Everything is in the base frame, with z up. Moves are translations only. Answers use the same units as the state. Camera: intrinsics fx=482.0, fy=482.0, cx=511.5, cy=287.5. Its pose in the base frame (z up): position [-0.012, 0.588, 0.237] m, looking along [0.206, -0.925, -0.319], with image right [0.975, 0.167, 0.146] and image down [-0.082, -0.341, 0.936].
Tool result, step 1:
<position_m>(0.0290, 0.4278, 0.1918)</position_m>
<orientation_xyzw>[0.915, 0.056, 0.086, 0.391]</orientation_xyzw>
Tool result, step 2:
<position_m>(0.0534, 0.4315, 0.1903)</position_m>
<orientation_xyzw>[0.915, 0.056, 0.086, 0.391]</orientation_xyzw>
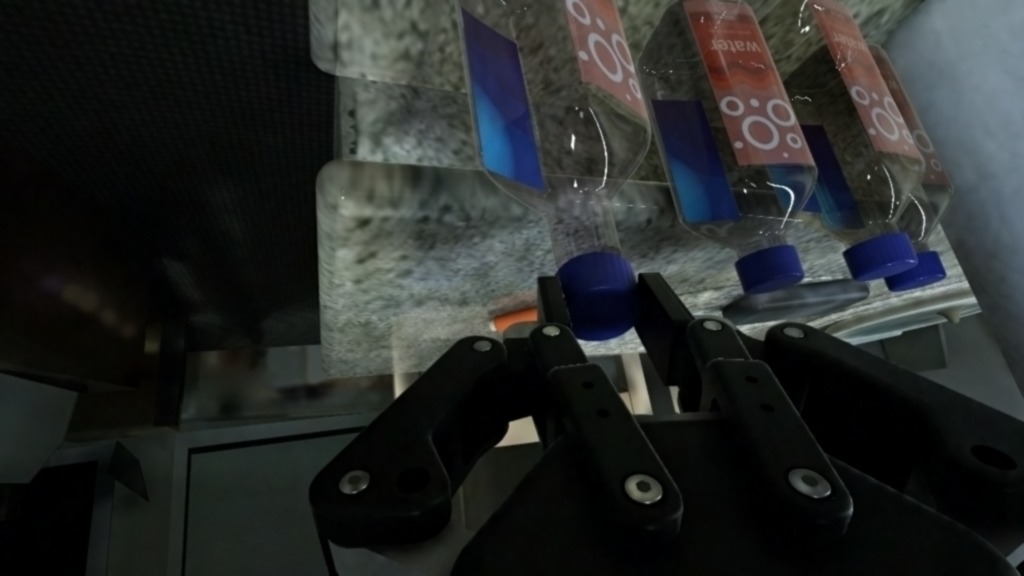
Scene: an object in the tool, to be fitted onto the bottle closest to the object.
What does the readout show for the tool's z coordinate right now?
0.1903
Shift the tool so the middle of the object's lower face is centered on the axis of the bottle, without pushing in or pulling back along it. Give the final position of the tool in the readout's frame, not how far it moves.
(0.0544, 0.4290, 0.1903)
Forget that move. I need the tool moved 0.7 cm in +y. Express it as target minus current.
(0.0000, 0.0070, 0.0000)
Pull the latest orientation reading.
[0.915, 0.056, 0.086, 0.391]
